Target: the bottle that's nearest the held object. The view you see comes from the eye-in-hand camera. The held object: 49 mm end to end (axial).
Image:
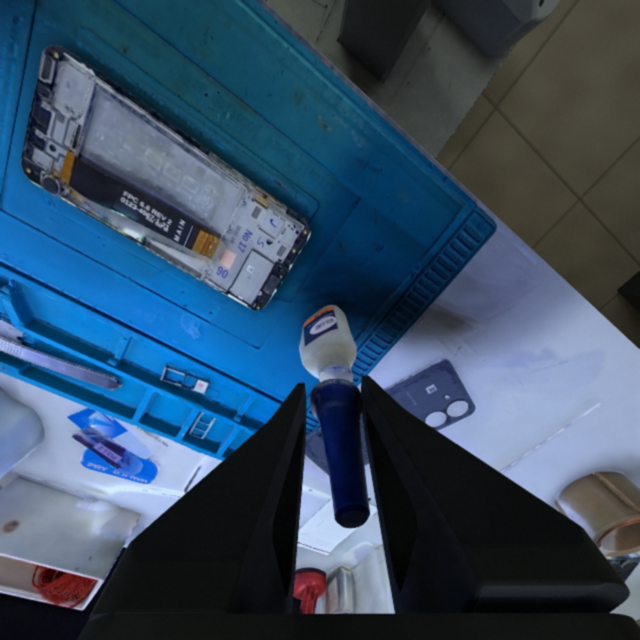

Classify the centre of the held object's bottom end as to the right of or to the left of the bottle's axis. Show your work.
Leading end at [335, 397], bottle at [336, 378]
Gap along the axis ≈ 19.5 mm
Pushed straight on, it lands at [332, 371]
Its miss has a component of 3.1 px to the left
Scale that way ≈ 1.93 px/mm
Offset = 3.1 / 1.93 = 1.6 mm
So: Left
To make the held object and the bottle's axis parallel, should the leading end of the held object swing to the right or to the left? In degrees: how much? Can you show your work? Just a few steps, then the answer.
Leading end at [335, 397]
30 mm back along its center line: [344, 458]
If it were straight, that would be at [343, 458]
The difference has a component of 1.7 px to the right
At about 2.99 px/mm, that's 1.7 / 2.99 = 0.6 mm
Its rear end leans asin(0.6 / 30) = 1° that way, so its leading end points to the left
So: Right, 1°
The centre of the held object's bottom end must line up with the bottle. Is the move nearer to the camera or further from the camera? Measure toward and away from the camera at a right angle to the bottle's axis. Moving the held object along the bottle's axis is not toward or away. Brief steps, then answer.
Leading end at [335, 397], bottle at [336, 378]
Gap along the axis ≈ 19.5 mm
Pushed straight on, it lands at [332, 371]
Its miss has a component of 7.4 px nearer to the camera
Scale that way ≈ 1.6 px/mm
Offset = 7.4 / 1.6 = 4.6 mm
So: Further
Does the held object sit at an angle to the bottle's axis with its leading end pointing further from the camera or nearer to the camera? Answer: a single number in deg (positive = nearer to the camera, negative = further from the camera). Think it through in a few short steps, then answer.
Leading end at [335, 397]
30 mm back along its center line: [344, 458]
If it were straight, that would be at [343, 458]
The difference has a component of 0.4 px further from the camera
At about 2.09 px/mm, that's 0.4 / 2.09 = 0.2 mm
Its rear end leans asin(0.2 / 30) = 0° that way
So: 0
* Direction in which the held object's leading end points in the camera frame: [-0.05, -0.40, 0.91]
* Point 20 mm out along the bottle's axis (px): [340, 405]
